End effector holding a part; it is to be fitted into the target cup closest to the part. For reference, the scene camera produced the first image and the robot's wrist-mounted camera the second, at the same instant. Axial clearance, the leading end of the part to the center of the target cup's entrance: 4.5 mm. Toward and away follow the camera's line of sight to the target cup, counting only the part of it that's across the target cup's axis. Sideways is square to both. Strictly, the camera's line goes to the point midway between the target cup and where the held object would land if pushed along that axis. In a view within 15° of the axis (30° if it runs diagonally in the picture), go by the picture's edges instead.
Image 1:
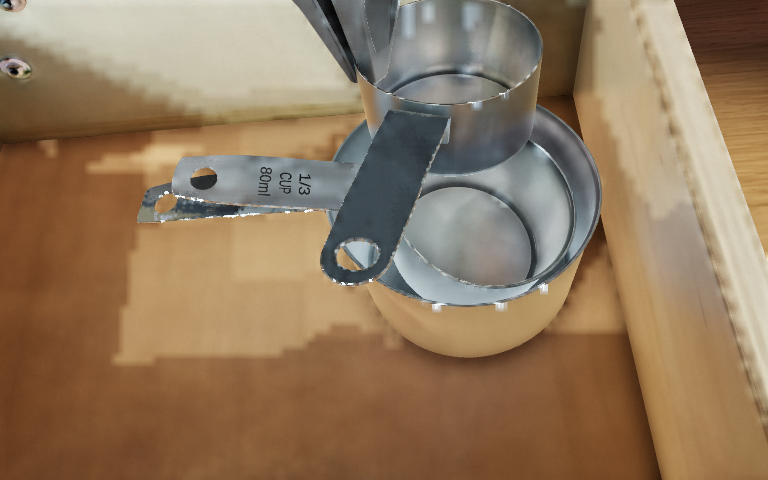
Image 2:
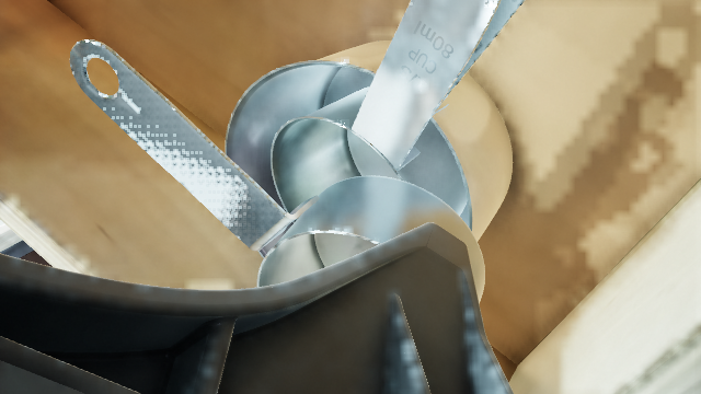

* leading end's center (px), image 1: (450, 124)
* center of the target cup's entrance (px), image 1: (460, 186)
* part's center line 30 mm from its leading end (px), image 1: (450, 44)
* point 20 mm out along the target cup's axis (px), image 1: (460, 146)
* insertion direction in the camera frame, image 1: [0.09, 0.52, 0.85]
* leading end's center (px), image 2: (392, 252)
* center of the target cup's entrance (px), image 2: (340, 202)
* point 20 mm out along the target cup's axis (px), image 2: (300, 234)
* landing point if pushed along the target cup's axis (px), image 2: (400, 244)
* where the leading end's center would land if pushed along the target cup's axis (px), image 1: (451, 133)

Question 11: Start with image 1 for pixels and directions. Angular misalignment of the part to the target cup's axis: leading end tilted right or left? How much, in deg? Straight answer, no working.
left, 0.7°

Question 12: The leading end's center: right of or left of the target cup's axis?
left

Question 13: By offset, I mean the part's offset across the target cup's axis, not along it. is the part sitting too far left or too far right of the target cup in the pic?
too far left

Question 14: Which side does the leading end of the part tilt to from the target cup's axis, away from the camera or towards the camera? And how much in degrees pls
towards, 10.9°

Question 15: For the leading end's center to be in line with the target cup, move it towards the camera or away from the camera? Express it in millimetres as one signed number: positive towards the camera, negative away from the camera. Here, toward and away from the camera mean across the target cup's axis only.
+22

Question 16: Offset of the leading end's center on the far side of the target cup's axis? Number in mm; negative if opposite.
+22

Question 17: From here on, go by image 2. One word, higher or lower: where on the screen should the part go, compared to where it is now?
higher
